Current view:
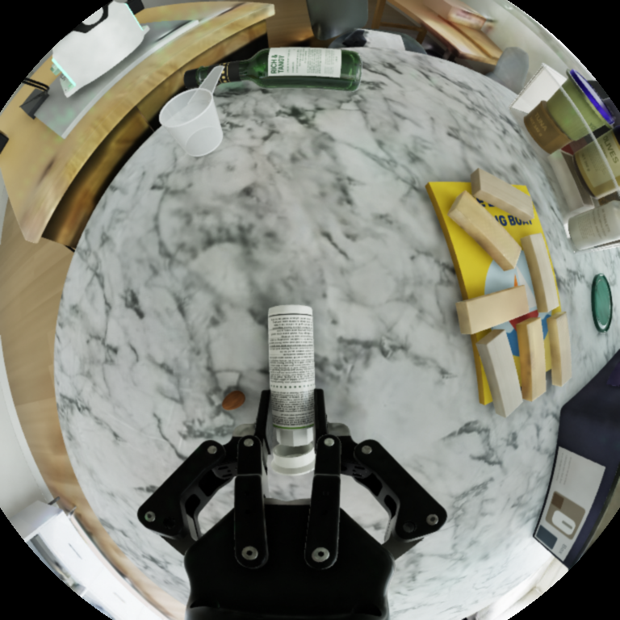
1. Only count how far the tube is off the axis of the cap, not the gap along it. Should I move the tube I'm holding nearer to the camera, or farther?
I should move it farther.

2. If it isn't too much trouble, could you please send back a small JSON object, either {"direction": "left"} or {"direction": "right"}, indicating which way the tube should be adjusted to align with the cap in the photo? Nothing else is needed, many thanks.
{"direction": "left"}

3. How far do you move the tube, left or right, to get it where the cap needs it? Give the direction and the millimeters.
2.0 mm left

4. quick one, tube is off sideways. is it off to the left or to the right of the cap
to the right

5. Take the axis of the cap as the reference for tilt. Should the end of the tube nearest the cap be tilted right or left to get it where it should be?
right

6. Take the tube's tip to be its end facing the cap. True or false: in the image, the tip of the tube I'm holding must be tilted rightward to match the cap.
True

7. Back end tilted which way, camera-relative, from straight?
Away from the camera.

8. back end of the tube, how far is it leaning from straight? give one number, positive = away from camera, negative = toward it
+4.2°

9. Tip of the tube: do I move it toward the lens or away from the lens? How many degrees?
Away from the lens, 4.2°
